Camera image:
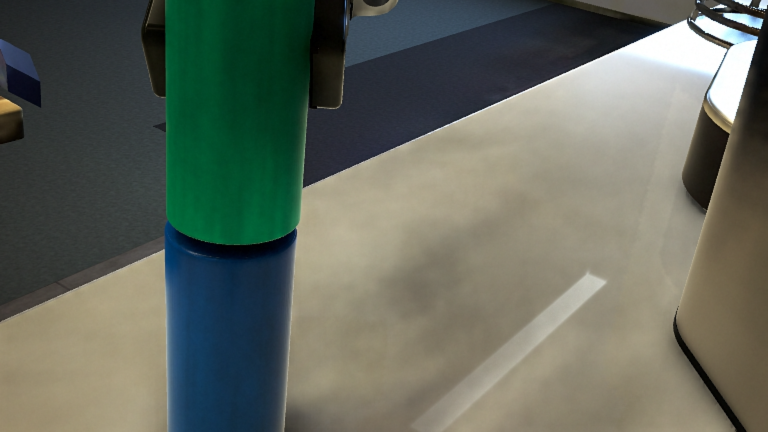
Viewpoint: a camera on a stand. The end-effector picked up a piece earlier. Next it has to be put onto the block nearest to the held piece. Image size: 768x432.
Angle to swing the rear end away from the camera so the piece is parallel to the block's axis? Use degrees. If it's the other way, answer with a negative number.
-3
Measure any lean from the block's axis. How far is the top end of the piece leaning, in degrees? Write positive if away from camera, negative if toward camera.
+3°
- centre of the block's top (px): (231, 226)
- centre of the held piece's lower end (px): (234, 216)
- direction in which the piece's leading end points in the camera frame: [-0.10, 0.90, 0.42]
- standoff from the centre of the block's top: 2.8 mm
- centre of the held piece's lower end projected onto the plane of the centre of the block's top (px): (233, 227)
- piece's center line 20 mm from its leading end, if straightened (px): (236, 134)
